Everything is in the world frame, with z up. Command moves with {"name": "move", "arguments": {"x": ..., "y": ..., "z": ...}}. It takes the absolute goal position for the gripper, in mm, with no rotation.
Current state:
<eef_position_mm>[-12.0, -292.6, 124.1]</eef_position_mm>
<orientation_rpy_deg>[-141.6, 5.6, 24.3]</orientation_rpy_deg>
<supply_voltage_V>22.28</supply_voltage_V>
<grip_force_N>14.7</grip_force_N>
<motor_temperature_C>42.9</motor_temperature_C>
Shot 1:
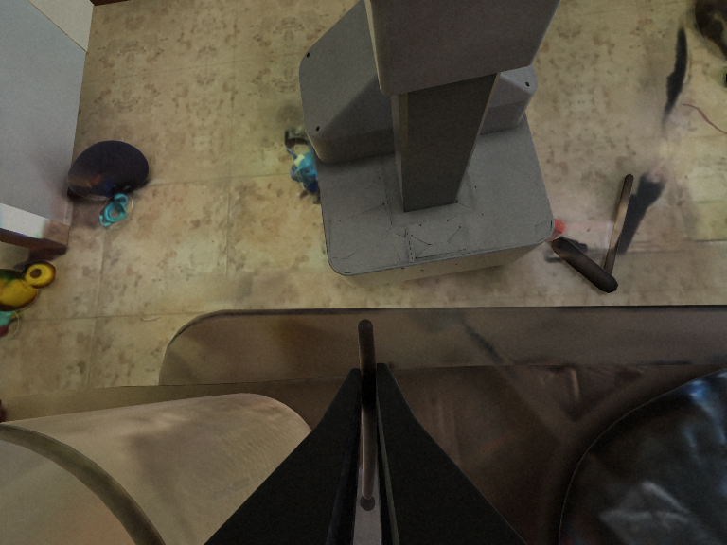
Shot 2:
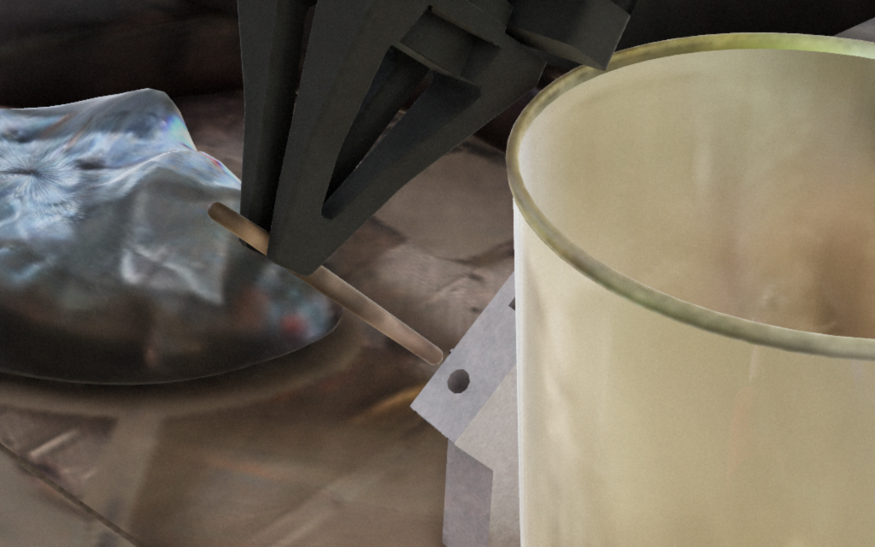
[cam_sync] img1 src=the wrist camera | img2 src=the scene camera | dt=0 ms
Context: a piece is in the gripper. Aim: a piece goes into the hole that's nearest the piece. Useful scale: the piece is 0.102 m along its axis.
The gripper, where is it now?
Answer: [-12.0, -292.6, 124.1]
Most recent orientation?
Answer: [-141.6, 5.6, 24.3]
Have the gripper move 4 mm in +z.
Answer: {"name": "move", "arguments": {"x": -12.0, "y": -292.6, "z": 128.1}}
